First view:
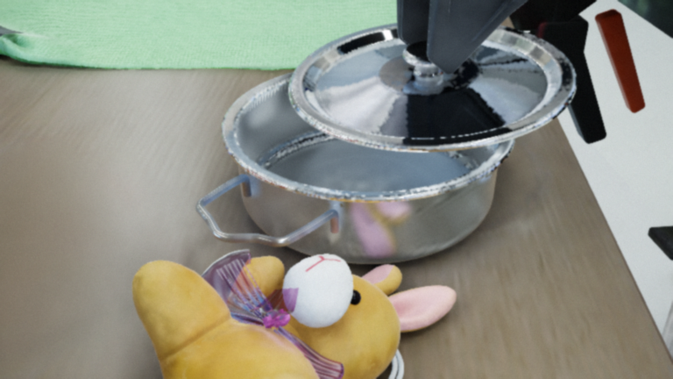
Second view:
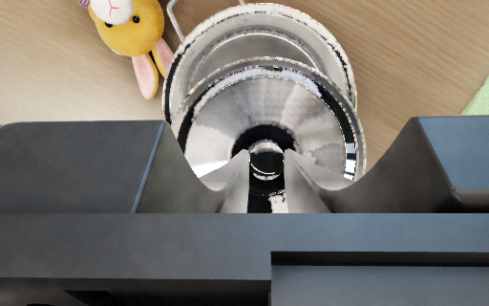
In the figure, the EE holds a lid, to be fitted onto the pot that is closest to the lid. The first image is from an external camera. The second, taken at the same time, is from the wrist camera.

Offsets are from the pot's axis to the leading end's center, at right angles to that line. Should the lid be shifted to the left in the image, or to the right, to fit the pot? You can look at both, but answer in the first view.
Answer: It should be shifted to the left.
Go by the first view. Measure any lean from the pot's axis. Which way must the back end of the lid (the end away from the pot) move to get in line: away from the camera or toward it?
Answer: Away from the camera
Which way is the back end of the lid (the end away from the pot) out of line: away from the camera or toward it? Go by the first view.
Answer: Toward it
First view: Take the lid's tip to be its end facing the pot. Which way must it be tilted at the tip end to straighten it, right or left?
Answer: left
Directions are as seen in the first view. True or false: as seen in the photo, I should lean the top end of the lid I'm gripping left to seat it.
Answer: False
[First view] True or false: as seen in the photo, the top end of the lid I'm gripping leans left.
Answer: True
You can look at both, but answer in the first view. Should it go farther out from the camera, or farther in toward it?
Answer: Farther in toward the camera, 15.0 mm.
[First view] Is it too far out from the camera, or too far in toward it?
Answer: Too far out from the camera, 15.0 mm.
